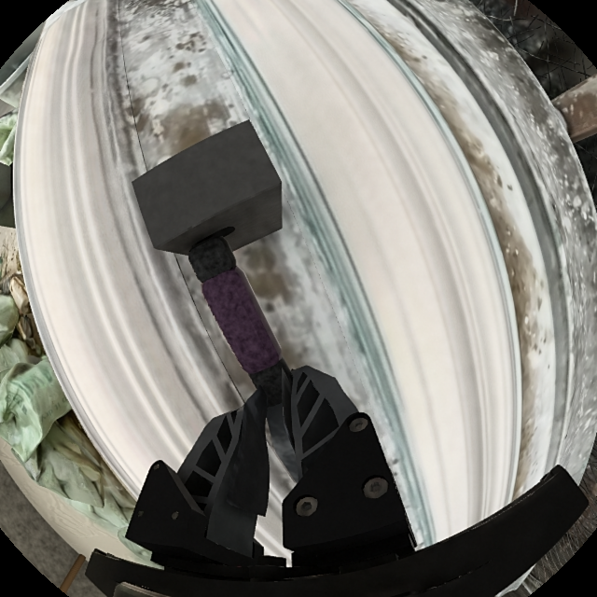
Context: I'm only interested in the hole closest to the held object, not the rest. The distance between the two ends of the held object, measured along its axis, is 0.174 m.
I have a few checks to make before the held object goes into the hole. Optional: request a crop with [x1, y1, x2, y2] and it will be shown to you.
[150, 170, 370, 390]
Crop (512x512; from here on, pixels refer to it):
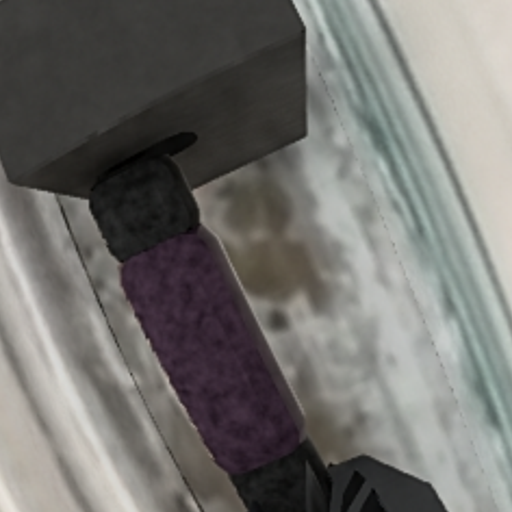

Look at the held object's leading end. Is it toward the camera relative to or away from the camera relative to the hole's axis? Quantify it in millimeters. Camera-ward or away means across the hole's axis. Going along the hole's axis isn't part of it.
toward, 4.8 mm

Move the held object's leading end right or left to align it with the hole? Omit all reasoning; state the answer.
right

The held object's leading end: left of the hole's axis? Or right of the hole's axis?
left

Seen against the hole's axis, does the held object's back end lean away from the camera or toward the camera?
away

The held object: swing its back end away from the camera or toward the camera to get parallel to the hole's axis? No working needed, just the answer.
toward

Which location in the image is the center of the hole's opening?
(147, 158)

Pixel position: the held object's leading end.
(125, 167)

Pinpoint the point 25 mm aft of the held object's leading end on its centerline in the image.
(182, 290)

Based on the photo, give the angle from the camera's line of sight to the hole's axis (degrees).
76°

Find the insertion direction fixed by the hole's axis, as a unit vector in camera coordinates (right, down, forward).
[-0.42, -0.90, -0.10]

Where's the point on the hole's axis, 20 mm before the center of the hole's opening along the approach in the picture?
(190, 253)

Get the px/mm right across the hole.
5.2

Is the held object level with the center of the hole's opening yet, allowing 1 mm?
yes

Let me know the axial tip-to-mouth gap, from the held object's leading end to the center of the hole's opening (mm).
0.9 mm

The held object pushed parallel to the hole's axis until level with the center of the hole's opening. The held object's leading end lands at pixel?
(123, 163)

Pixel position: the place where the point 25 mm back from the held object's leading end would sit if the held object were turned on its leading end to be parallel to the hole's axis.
(182, 291)

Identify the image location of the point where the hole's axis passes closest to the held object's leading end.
(149, 162)
